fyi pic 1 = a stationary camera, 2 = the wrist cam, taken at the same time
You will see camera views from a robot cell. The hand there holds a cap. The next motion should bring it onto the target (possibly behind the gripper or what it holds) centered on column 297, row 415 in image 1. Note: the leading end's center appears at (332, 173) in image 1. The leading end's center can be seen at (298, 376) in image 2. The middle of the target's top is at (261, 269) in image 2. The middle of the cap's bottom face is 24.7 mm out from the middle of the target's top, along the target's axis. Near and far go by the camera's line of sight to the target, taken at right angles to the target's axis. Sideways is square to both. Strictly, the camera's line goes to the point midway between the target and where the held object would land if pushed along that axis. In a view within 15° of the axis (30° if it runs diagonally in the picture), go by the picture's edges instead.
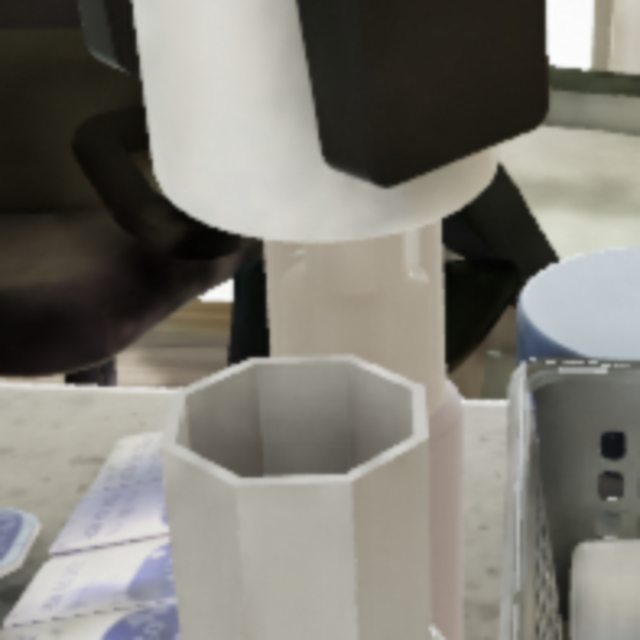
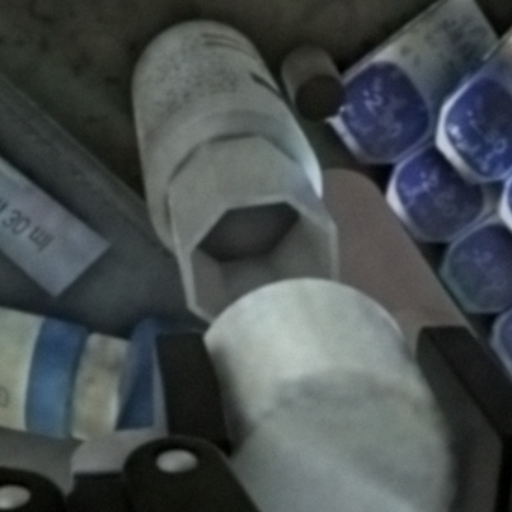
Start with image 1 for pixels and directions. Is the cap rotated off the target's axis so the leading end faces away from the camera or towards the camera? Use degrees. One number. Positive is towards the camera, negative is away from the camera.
-3

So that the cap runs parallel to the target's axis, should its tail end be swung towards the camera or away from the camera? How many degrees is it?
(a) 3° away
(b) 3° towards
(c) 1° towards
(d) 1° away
a

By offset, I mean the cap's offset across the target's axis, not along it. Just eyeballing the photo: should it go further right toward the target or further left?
It should go further left.

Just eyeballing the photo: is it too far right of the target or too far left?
It's too far right.

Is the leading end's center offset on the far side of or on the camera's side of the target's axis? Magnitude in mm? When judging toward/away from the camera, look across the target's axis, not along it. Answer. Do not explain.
far side, 6.2 mm

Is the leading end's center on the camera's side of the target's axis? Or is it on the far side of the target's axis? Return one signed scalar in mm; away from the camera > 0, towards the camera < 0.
6.2
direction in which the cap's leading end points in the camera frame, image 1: [-0.04, 0.84, 0.53]
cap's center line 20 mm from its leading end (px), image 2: (320, 436)
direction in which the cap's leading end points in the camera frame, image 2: [-0.04, -0.39, 0.92]
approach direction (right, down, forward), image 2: [-0.06, -0.45, 0.89]
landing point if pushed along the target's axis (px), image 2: (273, 307)
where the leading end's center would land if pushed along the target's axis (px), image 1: (340, 384)

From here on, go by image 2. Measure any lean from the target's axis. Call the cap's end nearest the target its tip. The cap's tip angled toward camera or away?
away

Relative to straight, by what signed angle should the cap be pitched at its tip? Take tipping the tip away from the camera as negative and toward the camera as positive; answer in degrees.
+4°
